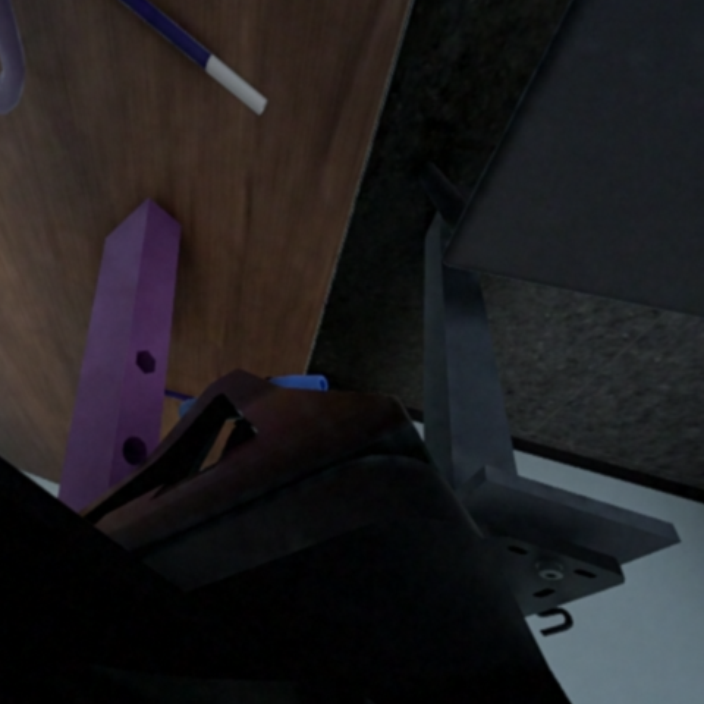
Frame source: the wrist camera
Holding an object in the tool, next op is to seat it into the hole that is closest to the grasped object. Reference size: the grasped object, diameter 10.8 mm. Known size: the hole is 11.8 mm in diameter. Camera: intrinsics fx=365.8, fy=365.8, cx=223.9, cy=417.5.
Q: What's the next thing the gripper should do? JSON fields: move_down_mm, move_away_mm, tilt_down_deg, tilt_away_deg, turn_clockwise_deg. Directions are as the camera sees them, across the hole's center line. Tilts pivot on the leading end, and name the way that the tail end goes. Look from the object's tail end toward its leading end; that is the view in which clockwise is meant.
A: {"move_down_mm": 8.5, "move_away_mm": -3.8, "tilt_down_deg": -3, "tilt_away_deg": 6, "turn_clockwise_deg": 0}
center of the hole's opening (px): (135, 450)
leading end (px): (188, 413)
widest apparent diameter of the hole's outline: 29 px
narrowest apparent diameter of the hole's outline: 24 px
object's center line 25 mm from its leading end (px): (239, 402)
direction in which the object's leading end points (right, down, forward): [-0.69, 0.12, 0.71]
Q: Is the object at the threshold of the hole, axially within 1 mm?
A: no
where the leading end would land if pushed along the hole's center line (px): (137, 428)
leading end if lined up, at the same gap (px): (187, 438)
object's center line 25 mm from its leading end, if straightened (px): (243, 396)
